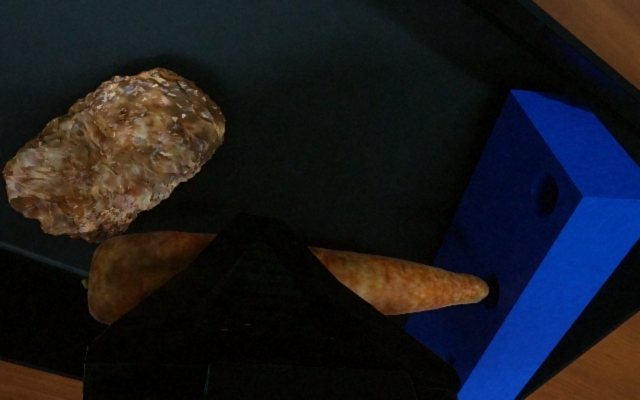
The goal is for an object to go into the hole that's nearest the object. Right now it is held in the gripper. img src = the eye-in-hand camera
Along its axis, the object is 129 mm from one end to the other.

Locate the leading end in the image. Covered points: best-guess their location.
(487,289)

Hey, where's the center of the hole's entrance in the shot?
(489,289)

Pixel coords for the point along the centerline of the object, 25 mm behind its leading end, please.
(421,287)

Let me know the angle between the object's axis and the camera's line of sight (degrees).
56

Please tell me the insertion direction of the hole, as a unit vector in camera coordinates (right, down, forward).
[0.98, 0.05, 0.19]

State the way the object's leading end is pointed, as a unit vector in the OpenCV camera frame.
[0.95, 0.07, 0.29]

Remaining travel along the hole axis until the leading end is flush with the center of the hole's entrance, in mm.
1.4 mm

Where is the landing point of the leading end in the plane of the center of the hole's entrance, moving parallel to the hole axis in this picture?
(491,289)

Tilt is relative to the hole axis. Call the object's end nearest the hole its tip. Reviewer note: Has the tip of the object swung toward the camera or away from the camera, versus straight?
The tip has swung 6° away from the camera.

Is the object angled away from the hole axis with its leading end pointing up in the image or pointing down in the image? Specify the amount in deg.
0 degrees

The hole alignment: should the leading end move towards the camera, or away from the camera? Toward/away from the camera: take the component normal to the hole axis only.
away
